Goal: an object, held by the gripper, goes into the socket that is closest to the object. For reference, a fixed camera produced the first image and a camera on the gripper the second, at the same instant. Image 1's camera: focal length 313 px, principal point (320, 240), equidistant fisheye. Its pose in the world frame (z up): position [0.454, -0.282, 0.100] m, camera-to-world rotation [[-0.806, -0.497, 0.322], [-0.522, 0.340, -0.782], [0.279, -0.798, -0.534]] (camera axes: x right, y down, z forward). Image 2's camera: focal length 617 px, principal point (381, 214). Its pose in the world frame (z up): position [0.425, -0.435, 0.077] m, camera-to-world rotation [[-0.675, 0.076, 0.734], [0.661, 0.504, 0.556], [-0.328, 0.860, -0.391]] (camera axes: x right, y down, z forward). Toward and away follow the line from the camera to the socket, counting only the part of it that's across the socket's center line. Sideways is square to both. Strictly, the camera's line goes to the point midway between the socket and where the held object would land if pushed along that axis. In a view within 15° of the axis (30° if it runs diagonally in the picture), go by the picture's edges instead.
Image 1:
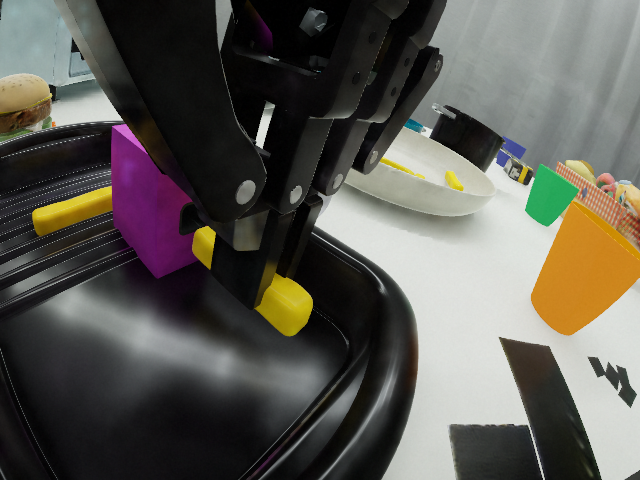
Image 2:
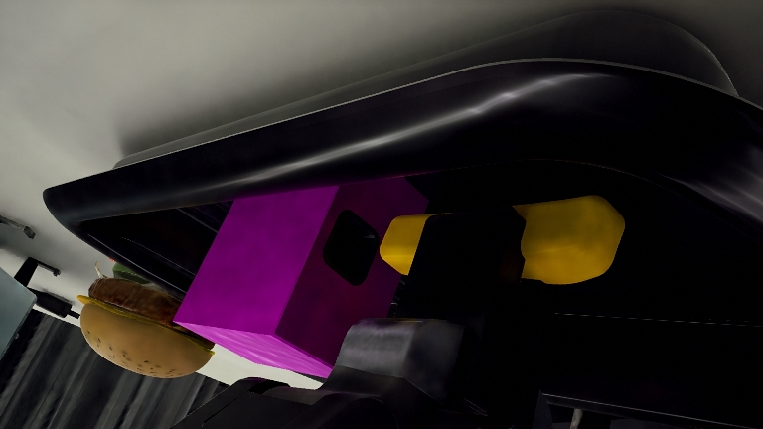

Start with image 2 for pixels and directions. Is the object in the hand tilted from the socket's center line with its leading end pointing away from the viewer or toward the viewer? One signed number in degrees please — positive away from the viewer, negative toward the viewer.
0

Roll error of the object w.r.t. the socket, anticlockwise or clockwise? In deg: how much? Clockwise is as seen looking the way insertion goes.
Clockwise, 2°

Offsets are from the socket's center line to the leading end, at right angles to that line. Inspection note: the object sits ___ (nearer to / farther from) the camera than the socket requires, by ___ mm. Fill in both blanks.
Farther from, 4 mm

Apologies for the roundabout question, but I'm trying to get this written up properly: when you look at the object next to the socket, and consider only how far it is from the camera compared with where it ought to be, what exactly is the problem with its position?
It's too far from the camera
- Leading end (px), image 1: (200, 235)
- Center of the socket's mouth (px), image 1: (194, 217)
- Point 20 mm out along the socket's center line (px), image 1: (224, 241)
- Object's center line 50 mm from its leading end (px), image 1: (297, 313)
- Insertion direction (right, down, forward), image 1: [-0.78, -0.51, 0.35]
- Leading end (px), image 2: (393, 246)
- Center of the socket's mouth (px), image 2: (352, 247)
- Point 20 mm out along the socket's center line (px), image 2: (413, 246)
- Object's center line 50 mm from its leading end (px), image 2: (594, 239)
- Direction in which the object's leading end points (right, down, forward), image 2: [-0.70, 0.06, 0.71]
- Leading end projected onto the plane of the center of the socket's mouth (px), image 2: (365, 247)
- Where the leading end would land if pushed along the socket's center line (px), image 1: (186, 223)

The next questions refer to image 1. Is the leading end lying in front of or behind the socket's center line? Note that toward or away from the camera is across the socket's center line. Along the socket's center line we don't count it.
In front
